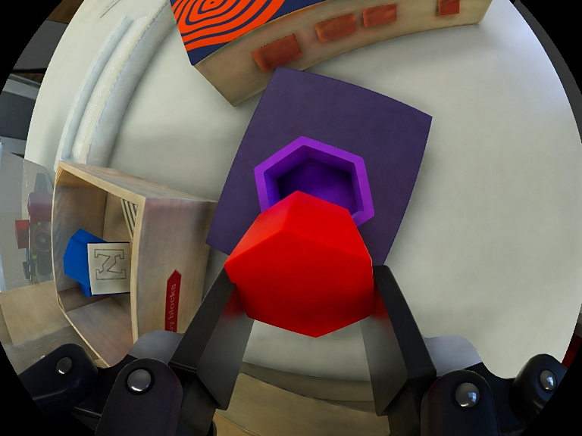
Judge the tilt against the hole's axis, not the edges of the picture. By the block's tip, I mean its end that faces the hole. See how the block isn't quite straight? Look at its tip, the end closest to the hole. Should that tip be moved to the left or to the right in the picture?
Right

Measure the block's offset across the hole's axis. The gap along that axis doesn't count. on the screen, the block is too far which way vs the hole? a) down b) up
a

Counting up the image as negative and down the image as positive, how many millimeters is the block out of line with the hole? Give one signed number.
+17 mm

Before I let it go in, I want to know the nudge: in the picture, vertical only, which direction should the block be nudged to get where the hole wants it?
Up

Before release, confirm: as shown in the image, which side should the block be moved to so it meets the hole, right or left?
Right

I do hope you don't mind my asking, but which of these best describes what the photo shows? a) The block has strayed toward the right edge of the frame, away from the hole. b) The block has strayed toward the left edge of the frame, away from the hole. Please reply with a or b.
b

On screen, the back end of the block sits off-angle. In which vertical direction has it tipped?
Down

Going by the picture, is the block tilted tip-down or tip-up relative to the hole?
tip-up
